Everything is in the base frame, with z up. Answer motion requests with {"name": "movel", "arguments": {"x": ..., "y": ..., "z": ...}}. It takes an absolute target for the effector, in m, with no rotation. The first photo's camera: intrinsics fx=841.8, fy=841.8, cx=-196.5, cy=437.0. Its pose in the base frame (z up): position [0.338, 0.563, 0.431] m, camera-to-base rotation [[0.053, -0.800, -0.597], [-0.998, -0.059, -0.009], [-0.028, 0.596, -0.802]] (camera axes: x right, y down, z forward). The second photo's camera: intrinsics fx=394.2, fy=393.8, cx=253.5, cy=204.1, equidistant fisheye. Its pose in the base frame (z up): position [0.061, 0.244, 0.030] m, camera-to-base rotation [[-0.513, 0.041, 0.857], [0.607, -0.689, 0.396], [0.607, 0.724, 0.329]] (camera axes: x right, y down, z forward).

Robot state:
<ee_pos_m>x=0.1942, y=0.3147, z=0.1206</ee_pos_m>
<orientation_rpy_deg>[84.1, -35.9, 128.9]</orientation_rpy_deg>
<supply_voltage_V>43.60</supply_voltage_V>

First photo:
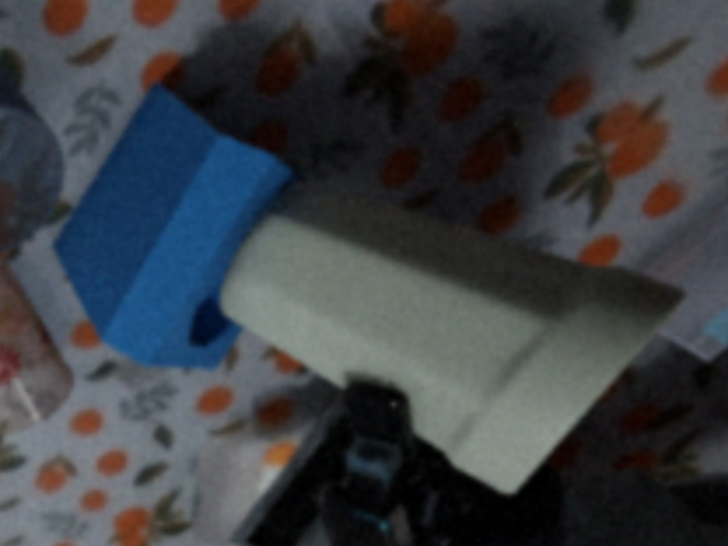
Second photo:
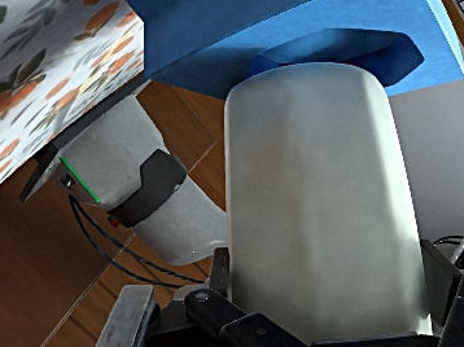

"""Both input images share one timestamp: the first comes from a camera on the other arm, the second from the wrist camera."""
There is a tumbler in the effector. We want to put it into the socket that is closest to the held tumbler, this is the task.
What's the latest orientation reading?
[84.1, -35.9, 128.9]
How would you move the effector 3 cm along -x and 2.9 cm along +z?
{"name": "movel", "arguments": {"x": 0.1642, "y": 0.3147, "z": 0.1496}}
